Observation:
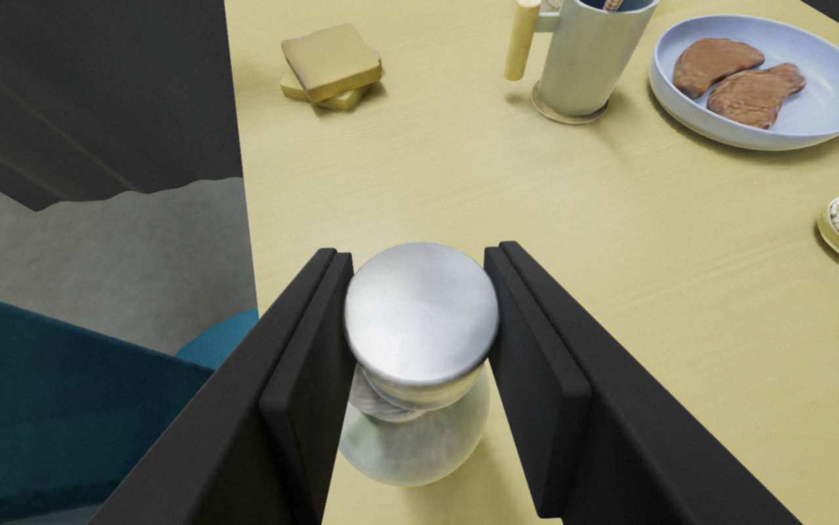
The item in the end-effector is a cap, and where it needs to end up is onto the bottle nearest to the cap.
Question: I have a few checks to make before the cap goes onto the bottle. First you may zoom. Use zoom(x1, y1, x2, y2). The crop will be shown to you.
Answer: zoom(250, 195, 580, 525)
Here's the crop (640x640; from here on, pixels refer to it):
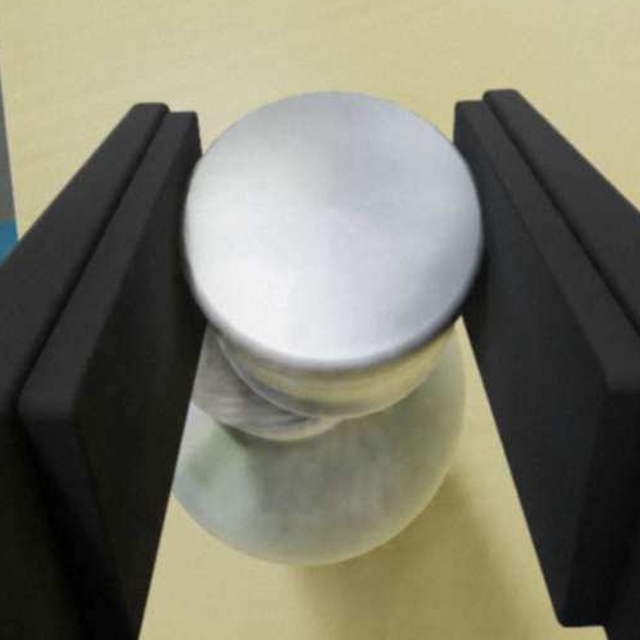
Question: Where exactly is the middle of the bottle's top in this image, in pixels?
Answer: [271, 310]
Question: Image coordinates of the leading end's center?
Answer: [333, 291]
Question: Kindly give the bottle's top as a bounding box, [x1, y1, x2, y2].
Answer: [161, 206, 382, 432]
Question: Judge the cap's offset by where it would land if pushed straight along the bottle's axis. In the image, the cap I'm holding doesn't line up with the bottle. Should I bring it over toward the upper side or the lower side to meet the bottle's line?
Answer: lower
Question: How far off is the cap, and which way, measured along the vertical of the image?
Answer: 1.7 mm toward the top
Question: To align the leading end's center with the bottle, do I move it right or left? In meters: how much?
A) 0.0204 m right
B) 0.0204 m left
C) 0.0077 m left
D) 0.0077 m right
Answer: C
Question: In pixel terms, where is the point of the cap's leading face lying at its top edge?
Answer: [333, 186]
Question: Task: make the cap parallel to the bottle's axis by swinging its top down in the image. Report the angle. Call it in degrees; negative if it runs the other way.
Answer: +6
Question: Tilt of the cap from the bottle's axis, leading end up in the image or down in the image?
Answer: down
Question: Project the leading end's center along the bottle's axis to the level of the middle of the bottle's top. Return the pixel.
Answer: [333, 295]
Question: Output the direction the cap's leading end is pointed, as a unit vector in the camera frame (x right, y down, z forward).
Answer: [0.02, 0.55, 0.83]
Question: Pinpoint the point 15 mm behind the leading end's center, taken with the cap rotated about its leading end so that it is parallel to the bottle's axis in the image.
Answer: [328, 255]
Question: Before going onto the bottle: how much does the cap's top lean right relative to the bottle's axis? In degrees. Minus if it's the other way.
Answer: +1
